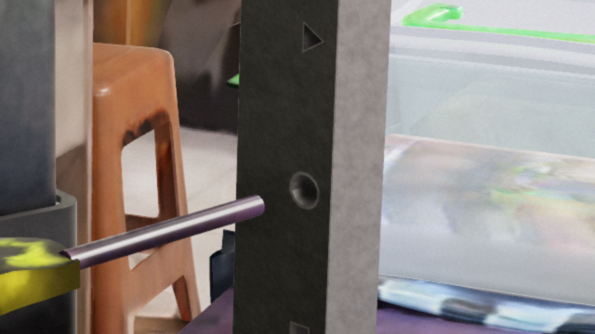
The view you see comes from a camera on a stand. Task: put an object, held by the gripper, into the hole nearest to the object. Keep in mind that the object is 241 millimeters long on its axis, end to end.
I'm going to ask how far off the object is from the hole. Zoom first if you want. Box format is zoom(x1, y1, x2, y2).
zoom(210, 120, 350, 260)
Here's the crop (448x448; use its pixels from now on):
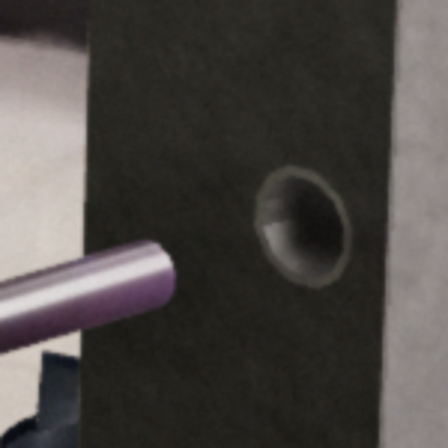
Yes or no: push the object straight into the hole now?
No. Move the object 7.4 mm to the near side. Then guide it straight in.
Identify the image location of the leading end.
x=150, y=273
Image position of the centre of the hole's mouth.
x=303, y=227
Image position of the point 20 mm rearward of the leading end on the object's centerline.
x=29, y=312
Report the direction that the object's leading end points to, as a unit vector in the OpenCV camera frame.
[0.65, -0.20, 0.73]
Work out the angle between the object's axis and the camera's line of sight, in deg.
45 degrees
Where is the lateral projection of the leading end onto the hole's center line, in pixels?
x=195, y=259
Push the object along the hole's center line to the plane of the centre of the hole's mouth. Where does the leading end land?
x=258, y=240
